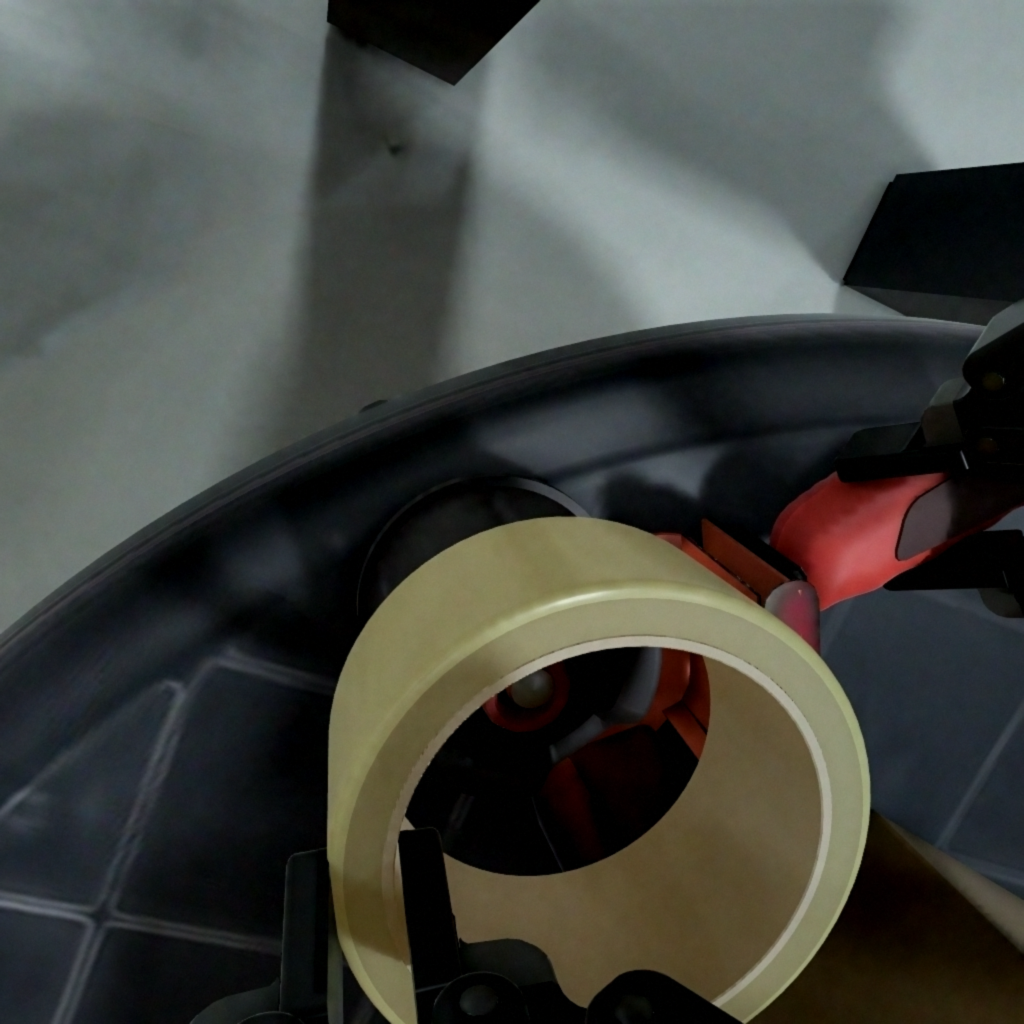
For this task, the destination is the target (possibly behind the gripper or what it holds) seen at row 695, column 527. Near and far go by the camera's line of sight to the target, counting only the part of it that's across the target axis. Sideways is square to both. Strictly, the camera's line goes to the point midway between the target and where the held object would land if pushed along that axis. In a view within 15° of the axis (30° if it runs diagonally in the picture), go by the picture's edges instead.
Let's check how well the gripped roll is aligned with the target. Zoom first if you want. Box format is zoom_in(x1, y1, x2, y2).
zoom_in(260, 474, 810, 1024)
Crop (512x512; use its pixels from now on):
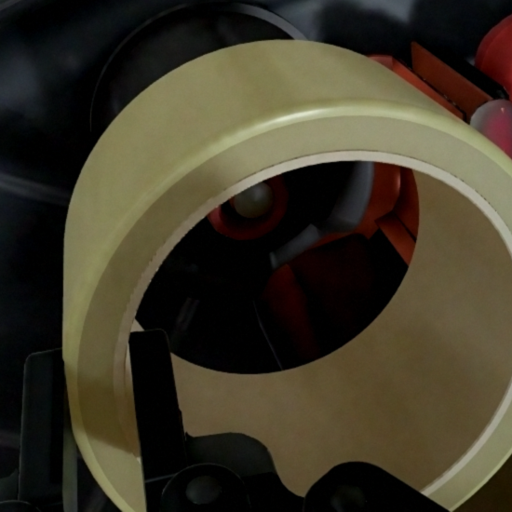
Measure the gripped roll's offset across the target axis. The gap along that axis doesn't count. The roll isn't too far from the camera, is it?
No, it isn't.
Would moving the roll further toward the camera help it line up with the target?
No
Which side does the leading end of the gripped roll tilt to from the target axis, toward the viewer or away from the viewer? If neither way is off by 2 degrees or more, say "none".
Away
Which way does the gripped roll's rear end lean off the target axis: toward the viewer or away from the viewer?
Toward
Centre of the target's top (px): [248, 205]
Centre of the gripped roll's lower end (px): [271, 234]
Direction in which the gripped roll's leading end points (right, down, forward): [-0.19, -0.23, 0.95]
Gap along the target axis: 23 mm
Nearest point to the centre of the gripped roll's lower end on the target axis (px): [270, 252]
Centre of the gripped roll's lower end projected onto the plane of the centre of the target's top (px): [249, 189]
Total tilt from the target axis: 5 degrees
